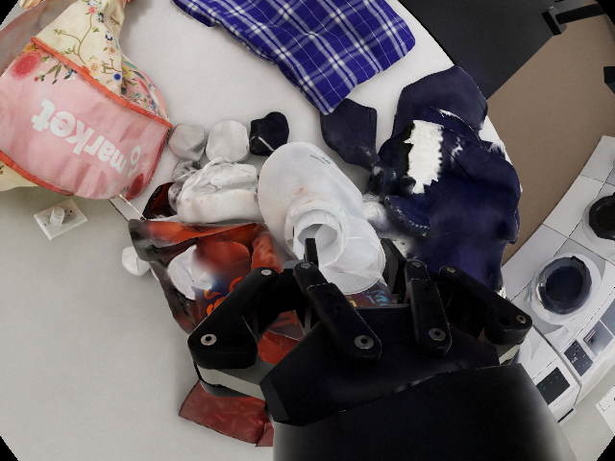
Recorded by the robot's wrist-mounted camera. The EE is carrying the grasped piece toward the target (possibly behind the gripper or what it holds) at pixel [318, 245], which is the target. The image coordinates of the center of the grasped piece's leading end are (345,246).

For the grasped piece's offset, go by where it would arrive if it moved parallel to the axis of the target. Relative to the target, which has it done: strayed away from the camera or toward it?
toward
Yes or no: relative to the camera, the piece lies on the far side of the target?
No
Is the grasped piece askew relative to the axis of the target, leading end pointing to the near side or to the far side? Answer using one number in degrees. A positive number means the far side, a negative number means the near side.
-6
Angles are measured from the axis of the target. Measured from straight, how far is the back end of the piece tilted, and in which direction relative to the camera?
6°, away from the camera
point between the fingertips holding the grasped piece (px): (346,249)
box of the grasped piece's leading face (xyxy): [312, 215, 377, 273]
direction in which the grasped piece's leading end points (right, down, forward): [-0.02, -0.45, 0.89]
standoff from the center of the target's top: 22.0 mm
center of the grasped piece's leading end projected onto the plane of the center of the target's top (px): (341,234)
